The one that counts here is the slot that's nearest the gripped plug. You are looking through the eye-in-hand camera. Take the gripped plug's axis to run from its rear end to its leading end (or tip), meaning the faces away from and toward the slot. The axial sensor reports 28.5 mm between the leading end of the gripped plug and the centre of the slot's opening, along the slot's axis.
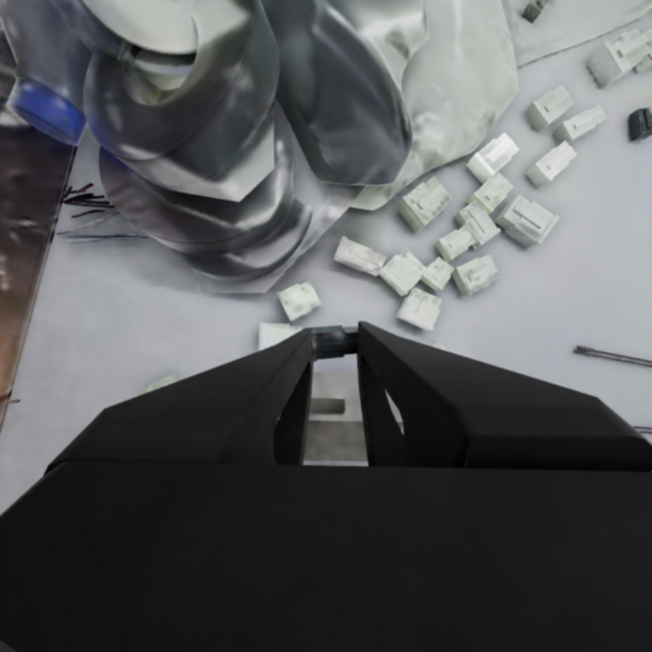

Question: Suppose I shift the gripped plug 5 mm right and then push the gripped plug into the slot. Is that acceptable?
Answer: No. That move goes the wrong way. Tilt the gripped plug's rear end 4 degrees closer to the camera, pivoting on its leading end. Turn it 11 degrees clockwise, as seen from its rear end. Shift the gripped plug 5 mm left. Then guide it straight in.
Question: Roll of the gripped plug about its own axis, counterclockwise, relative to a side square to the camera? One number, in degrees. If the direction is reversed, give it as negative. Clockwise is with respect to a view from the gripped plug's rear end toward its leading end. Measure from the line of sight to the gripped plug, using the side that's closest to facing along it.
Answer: 13
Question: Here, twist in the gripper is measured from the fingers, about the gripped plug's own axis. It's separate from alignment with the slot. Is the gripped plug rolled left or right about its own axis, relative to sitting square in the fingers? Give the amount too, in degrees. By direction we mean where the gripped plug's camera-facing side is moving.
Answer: 12 degrees right
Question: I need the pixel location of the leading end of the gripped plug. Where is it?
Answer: (334, 355)
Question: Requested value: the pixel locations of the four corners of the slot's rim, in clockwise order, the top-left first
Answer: (297, 397), (344, 398), (345, 414), (295, 413)
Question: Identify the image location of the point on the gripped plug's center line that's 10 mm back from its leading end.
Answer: (335, 333)
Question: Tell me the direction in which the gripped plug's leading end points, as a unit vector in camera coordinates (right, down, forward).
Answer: [-0.01, 0.90, 0.43]
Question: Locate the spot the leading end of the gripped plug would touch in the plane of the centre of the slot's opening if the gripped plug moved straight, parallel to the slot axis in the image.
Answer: (332, 405)
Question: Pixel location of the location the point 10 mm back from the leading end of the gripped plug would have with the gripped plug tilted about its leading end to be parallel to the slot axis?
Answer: (335, 334)
